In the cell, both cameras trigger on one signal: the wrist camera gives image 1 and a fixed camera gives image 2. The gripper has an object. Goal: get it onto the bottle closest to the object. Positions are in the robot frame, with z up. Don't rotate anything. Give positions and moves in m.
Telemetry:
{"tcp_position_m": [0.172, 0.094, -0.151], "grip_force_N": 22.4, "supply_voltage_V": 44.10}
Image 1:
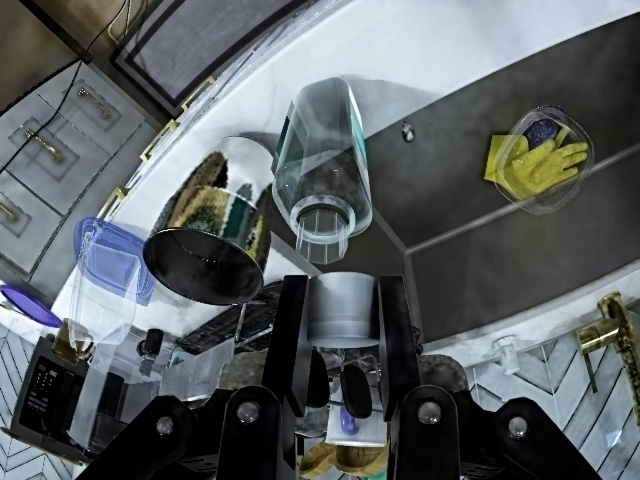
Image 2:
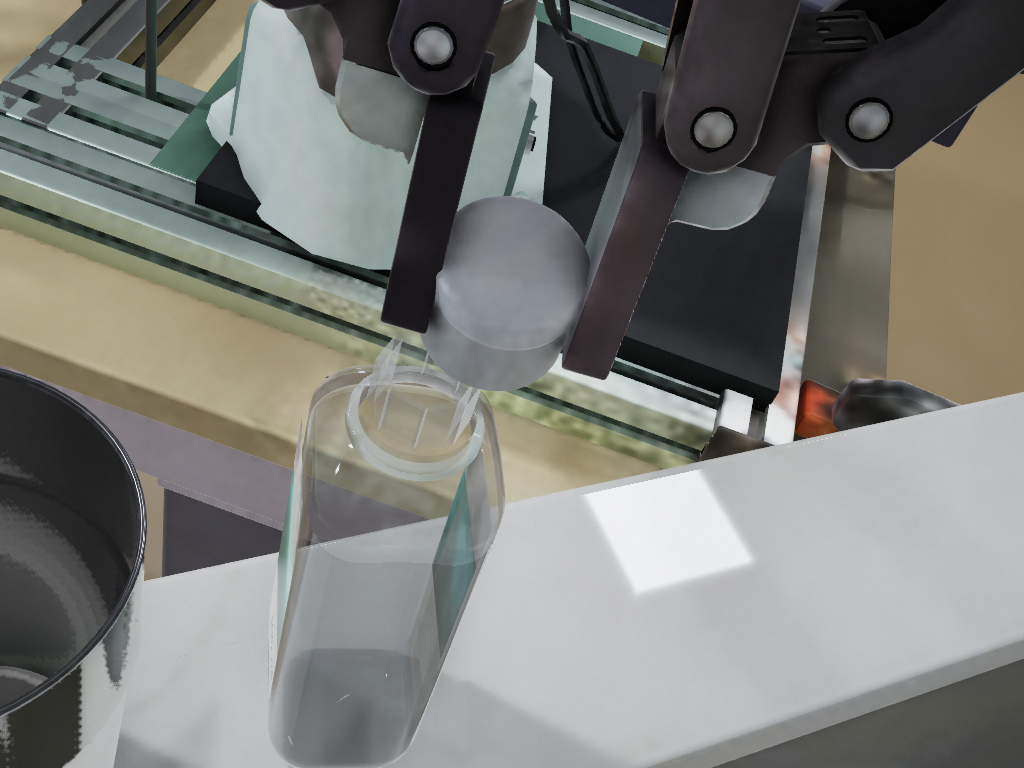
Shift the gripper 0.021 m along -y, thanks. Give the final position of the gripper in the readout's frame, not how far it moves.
[0.172, 0.073, -0.151]
